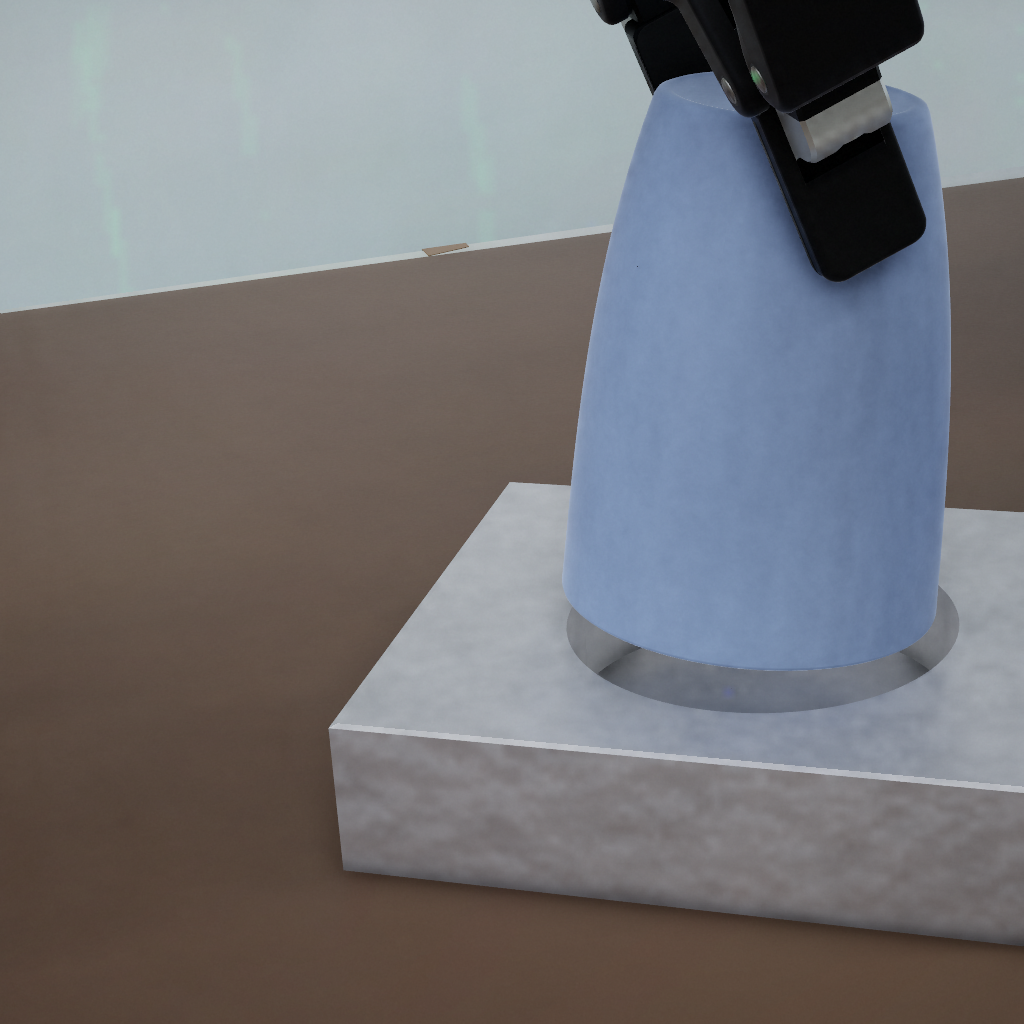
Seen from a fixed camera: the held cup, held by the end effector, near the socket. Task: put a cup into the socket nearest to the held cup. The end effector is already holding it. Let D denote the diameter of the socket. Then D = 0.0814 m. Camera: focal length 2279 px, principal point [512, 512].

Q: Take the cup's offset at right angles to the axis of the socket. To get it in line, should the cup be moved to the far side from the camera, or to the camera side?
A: To the camera side, 2.5 mm.
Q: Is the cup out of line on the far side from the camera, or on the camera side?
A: On the far side from the camera, 2.5 mm.
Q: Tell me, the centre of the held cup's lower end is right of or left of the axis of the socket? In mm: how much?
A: Left, 2.7 mm
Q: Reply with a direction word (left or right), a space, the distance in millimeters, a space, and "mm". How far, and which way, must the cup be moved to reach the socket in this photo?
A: right 2.7 mm
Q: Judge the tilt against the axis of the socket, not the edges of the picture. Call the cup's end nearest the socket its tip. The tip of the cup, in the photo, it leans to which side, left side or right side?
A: left
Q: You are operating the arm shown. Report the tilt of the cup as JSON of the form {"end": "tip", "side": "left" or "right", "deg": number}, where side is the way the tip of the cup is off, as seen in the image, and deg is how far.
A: {"end": "tip", "side": "left", "deg": 6}
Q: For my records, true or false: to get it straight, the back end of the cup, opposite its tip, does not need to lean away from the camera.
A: True
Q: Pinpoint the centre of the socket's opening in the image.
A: [761, 619]
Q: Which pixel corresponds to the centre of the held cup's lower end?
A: [747, 593]
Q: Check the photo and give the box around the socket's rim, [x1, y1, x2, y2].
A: [566, 539, 958, 713]
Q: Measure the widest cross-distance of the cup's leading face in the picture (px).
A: 375 px
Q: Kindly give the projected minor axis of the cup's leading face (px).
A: 142 px
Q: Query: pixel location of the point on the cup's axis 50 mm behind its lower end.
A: [767, 365]
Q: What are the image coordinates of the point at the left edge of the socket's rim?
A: [566, 622]
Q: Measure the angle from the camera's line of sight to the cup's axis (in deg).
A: 67 degrees
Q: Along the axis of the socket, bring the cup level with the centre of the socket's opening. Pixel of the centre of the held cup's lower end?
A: [748, 614]
